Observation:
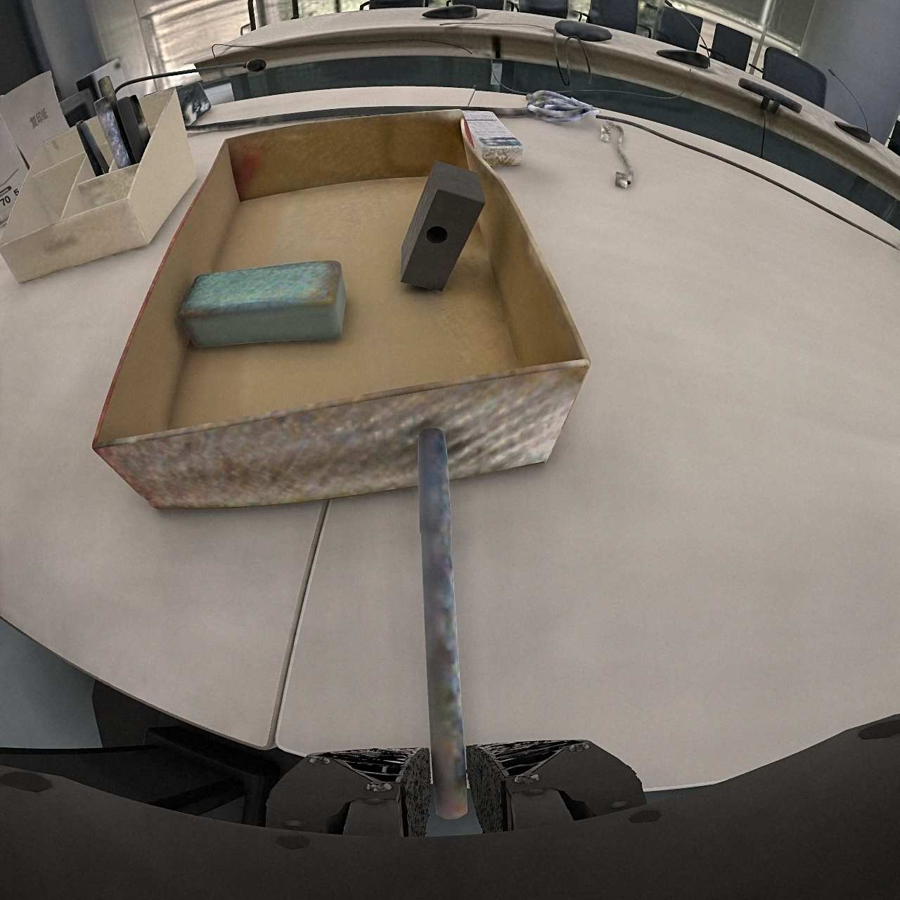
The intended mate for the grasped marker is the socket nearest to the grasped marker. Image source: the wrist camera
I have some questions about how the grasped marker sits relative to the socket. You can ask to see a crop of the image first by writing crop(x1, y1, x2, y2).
crop(200, 190, 640, 630)
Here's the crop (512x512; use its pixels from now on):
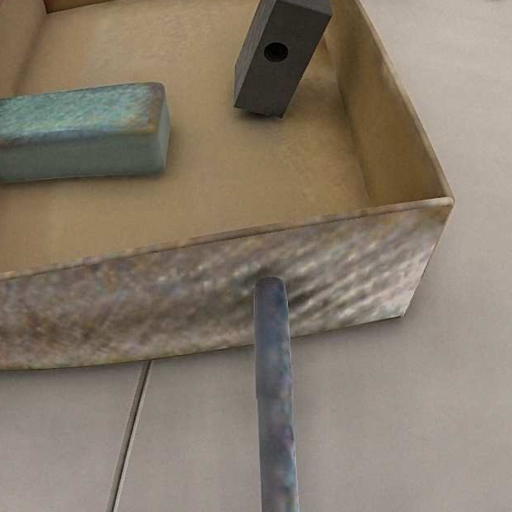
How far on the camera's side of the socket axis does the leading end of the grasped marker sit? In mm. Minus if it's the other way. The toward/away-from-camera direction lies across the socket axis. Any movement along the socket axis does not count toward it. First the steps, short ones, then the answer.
Leading end at (269, 282), socket at (276, 52)
Gap along the axis ≈ 140.1 mm
Pushed straight in, it lands at (261, 59)
Its miss has a component of 6.4 px away from the camera
Scale that way ≈ 1.54 px/mm
Offset = 6.4 / 1.54 = 4.2 mm
Final answer: -4.2
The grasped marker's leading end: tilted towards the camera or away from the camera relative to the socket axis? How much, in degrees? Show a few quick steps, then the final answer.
If it were straight, the grasped marker would be seen about 58° from end-on
It's seen about 57° from end-on
Its tail end leans 58 - 57 = 1° towards the camera, so its leading end points away from the camera
Final answer: 1° away
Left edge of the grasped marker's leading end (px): (254, 283)
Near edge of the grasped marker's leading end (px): (269, 274)
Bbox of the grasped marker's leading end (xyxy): [254, 274, 284, 290]
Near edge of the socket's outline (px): (275, 42)
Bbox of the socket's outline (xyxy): [263, 42, 288, 62]
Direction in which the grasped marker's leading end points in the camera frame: [-0.06, -0.86, 0.51]
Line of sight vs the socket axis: 33°
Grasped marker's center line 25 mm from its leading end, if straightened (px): (272, 346)
